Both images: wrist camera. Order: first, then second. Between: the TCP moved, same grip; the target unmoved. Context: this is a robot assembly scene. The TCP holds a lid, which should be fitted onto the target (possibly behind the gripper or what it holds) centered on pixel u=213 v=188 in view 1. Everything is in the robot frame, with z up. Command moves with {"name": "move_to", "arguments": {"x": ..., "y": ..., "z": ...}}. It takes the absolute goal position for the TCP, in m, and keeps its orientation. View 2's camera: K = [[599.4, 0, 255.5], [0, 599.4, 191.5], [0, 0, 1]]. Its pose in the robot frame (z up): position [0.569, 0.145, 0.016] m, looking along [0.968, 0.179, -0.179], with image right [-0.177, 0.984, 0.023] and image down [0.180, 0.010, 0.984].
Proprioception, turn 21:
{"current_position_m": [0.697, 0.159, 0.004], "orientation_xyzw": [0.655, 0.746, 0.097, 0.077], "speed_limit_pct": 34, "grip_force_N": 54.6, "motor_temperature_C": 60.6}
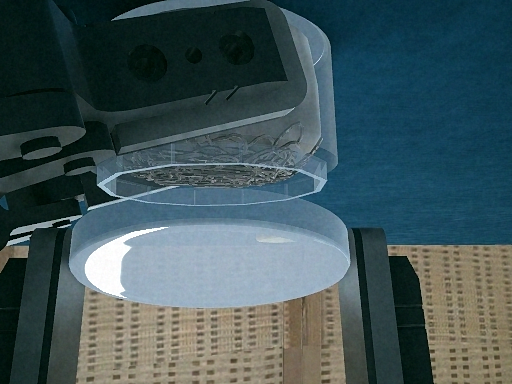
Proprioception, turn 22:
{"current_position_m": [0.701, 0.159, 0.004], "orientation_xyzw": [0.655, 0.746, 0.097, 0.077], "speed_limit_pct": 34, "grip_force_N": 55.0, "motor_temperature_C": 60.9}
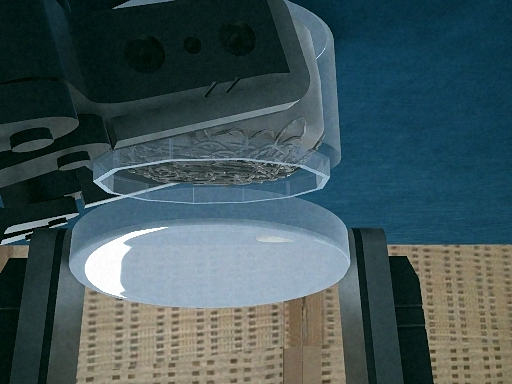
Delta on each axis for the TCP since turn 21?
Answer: [0.004, 0.000, 0.000]
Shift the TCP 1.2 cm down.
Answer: {"name": "move_to", "arguments": {"x": 0.701, "y": 0.159, "z": -0.008}}
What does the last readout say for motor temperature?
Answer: 60.9 C
